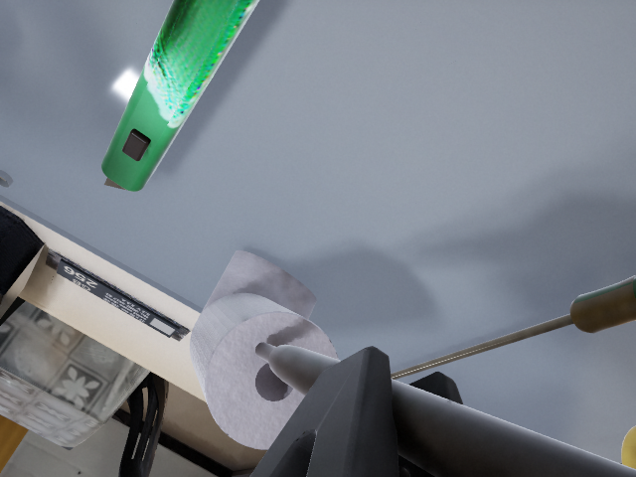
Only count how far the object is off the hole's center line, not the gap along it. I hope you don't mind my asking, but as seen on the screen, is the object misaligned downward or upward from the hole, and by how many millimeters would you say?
Upward, 9 mm
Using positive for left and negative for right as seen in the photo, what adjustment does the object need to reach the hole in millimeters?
-4 mm
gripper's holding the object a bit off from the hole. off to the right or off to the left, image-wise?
to the left
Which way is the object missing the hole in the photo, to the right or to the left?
It's missing it to the left.
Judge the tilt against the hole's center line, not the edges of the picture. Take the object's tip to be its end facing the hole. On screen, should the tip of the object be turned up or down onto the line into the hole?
up
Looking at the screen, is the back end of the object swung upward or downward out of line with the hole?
upward
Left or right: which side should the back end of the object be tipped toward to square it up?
Left
